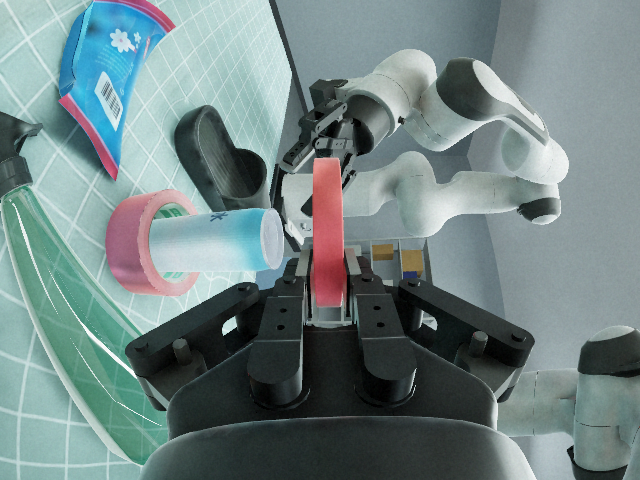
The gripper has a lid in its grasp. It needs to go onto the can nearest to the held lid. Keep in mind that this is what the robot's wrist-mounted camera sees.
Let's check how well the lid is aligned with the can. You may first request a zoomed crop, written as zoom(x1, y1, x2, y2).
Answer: zoom(130, 120, 370, 360)
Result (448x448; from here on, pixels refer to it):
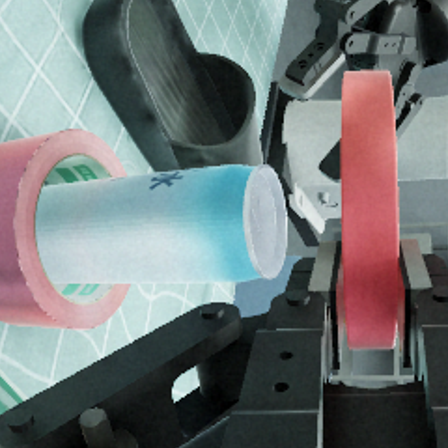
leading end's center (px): (348, 210)

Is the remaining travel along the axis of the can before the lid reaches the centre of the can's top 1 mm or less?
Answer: no

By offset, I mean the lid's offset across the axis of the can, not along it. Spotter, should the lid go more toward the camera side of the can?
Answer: No

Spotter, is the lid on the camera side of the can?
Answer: Yes
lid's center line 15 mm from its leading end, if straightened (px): (390, 207)
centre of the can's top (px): (270, 221)

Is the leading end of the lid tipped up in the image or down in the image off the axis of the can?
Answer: up

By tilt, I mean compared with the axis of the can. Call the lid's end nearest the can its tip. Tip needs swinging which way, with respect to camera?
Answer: Away from the camera.

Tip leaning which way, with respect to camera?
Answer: Toward the camera.
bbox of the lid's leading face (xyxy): [340, 71, 353, 349]
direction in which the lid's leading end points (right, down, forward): [-1.00, 0.02, 0.03]
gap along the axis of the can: 41 mm
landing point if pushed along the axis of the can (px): (239, 217)
